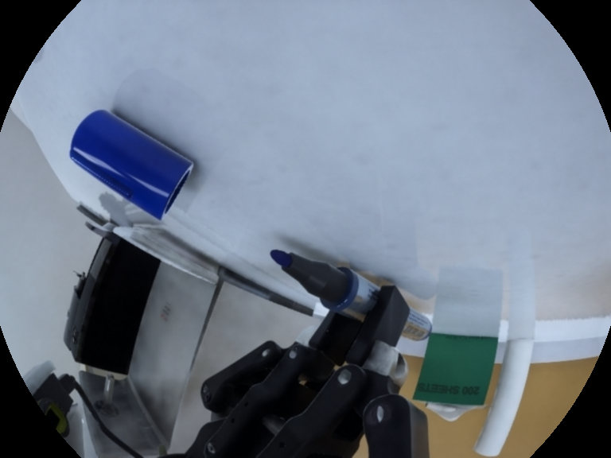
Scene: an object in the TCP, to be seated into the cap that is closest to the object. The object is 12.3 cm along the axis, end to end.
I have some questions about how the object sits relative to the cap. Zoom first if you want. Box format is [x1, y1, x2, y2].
[120, 130, 360, 370]
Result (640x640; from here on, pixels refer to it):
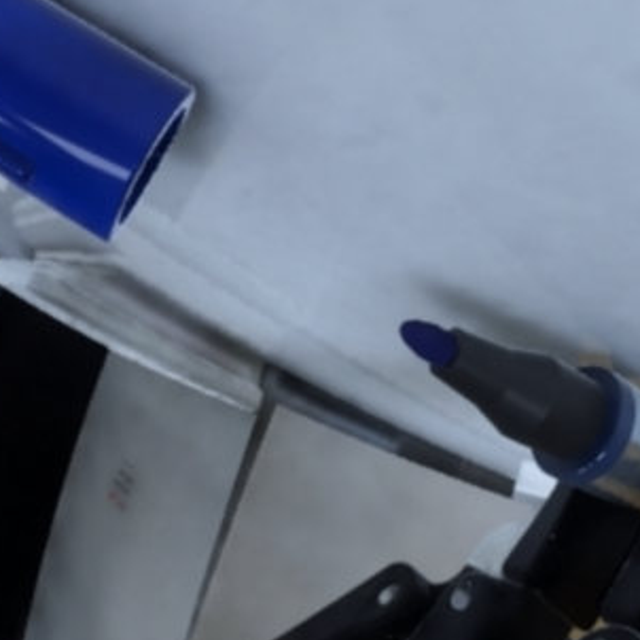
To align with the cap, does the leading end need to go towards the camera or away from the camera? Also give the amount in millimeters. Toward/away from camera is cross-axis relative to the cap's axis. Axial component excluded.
Unclear from this view: probably between 5.0 mm towards and 5.0 mm away. A closer look or another angle would help.
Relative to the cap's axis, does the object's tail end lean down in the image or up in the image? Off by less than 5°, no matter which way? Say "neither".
neither
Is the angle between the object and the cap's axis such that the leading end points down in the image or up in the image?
up
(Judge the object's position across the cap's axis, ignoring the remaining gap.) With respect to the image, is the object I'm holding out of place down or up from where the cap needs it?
down
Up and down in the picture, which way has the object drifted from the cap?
Down
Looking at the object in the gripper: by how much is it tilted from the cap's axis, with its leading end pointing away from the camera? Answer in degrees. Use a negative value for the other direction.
0.4
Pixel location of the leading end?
(400, 325)
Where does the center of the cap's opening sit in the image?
(151, 165)
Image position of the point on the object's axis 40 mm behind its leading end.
(610, 439)
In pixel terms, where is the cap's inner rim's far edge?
(156, 169)
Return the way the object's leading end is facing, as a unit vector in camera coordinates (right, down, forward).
[-0.74, -0.50, -0.46]
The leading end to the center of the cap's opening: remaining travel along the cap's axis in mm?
33.9 mm
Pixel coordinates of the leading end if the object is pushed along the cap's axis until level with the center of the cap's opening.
(145, 183)
